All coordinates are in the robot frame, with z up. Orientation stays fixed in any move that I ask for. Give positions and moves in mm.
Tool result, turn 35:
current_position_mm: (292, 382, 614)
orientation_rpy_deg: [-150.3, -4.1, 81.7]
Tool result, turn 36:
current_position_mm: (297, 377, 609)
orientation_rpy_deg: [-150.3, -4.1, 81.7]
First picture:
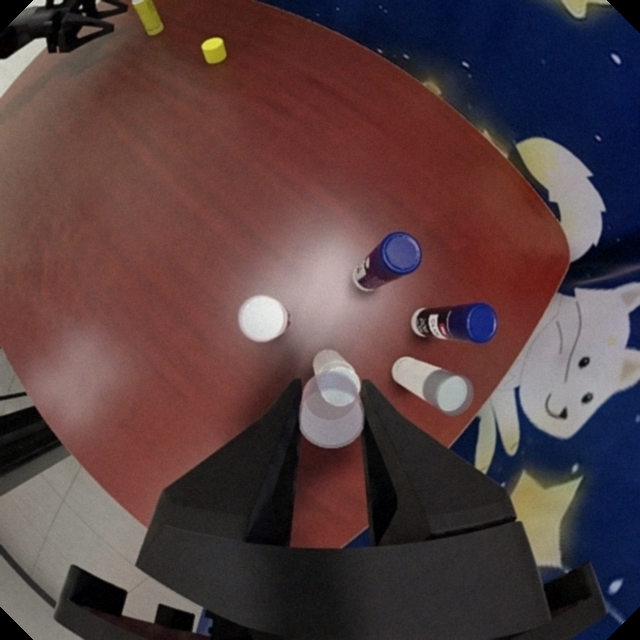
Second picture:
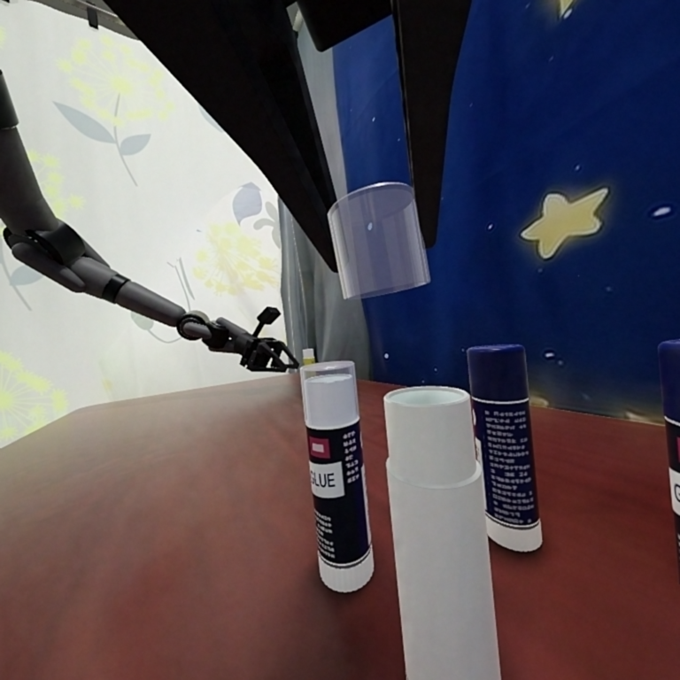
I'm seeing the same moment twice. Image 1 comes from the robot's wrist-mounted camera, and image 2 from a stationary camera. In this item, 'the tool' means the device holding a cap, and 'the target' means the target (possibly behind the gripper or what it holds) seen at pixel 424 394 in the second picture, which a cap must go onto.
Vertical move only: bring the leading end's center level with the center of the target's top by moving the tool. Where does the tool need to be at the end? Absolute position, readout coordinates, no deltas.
(297, 377, 579)
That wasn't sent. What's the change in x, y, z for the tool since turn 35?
(5, -5, -5)
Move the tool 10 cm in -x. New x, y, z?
(197, 377, 609)
